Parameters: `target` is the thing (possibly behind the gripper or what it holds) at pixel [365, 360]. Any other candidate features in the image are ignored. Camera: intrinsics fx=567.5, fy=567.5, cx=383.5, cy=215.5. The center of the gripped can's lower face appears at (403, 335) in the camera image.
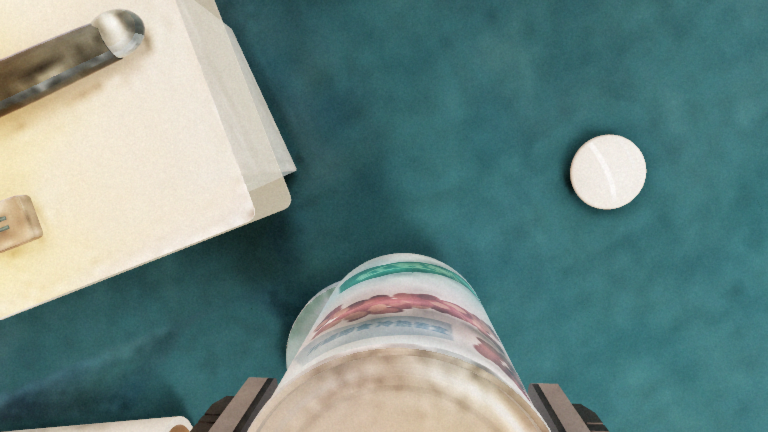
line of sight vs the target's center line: 20.2°
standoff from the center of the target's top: 11.0 mm
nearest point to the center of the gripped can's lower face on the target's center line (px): (363, 369)

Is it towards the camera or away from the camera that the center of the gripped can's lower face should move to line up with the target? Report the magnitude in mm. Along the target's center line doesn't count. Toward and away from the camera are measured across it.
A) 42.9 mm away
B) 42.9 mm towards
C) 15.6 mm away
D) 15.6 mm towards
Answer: C

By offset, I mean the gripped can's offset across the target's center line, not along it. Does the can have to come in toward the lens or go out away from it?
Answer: out

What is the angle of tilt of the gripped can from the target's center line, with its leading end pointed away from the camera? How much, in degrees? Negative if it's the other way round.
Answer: 0.6
